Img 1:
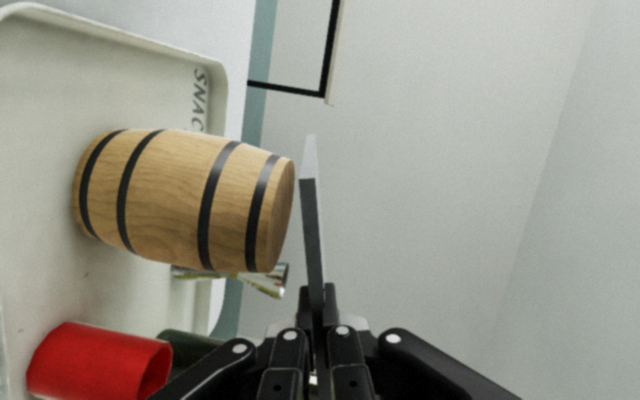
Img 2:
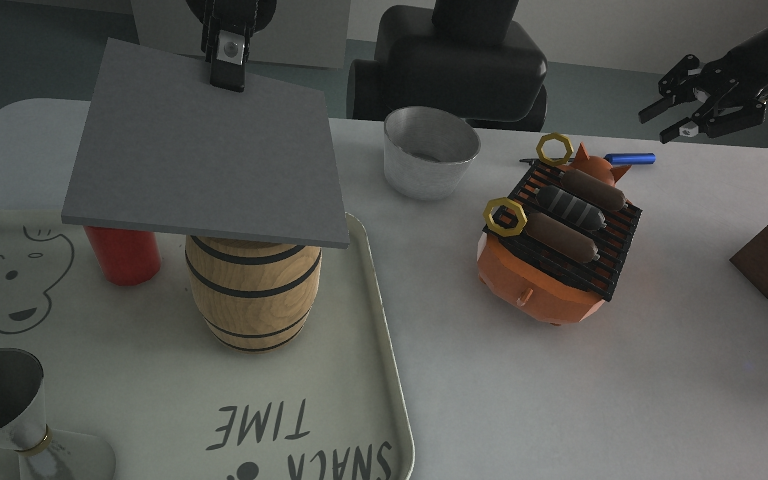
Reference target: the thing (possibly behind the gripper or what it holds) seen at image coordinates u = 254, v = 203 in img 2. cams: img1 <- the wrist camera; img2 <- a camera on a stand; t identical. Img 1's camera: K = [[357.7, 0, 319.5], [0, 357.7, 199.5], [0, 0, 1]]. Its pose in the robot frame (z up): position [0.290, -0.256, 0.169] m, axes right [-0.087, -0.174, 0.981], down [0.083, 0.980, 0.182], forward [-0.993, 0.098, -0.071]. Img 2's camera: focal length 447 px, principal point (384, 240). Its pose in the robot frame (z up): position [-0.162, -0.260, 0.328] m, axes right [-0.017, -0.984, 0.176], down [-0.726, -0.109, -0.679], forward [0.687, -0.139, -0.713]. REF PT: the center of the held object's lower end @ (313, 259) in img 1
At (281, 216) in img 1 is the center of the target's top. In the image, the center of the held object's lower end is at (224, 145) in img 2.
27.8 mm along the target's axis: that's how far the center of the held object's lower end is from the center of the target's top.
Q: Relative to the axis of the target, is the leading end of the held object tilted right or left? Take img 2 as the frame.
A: Left
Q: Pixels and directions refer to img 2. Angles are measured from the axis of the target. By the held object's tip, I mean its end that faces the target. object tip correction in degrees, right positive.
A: 13
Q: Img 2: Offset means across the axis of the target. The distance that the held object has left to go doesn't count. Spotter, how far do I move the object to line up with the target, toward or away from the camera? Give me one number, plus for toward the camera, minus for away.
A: +23.2 mm
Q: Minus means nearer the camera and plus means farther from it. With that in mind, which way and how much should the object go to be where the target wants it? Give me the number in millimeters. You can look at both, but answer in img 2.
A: -23.2 mm
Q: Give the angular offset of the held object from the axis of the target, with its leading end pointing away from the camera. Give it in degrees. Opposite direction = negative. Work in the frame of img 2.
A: 8
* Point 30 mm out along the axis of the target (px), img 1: (324, 224)
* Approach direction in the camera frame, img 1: [-0.98, -0.18, 0.07]
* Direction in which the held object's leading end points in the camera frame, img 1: [-1.00, 0.07, 0.01]
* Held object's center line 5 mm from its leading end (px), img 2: (225, 139)
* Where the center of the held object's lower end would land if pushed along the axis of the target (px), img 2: (227, 180)
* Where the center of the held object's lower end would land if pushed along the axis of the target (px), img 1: (270, 251)
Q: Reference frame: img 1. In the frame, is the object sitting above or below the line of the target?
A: Below
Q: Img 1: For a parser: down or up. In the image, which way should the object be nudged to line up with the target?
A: up
